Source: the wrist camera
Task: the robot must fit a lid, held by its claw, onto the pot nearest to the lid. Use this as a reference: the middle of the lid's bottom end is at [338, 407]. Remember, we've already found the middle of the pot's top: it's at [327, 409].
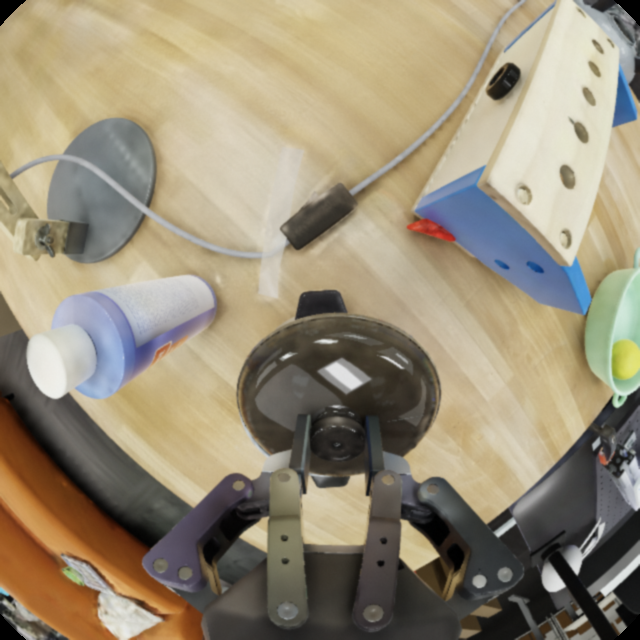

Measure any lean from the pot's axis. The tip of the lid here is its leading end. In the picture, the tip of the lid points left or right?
right
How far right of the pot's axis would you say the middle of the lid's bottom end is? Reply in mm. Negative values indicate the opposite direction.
7.4
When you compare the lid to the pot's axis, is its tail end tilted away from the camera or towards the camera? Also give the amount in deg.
12° away
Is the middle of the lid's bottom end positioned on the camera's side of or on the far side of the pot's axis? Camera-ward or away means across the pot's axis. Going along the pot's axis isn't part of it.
camera's side
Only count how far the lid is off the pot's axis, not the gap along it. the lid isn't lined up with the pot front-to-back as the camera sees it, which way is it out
forward, toward the camera
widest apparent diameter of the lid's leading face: 202 px
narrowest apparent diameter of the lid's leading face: 157 px
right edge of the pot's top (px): [416, 396]
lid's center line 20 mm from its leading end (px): [338, 430]
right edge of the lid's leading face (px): [439, 397]
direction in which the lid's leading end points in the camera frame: [0.06, -0.41, 0.91]
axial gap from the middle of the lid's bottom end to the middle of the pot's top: 20.5 mm
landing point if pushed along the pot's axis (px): [336, 392]
